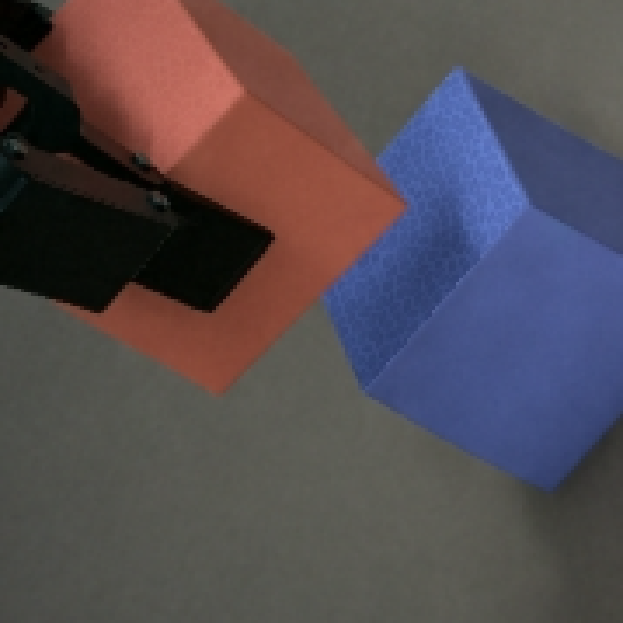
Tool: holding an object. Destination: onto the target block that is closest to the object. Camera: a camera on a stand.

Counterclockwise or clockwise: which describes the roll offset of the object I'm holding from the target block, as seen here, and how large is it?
Counterclockwise, 5°.

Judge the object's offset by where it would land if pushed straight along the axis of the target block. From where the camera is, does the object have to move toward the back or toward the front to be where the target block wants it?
back

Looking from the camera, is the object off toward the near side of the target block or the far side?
Near side

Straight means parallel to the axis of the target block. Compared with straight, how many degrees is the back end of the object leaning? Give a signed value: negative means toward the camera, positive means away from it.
-14°

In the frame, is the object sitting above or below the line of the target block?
Below
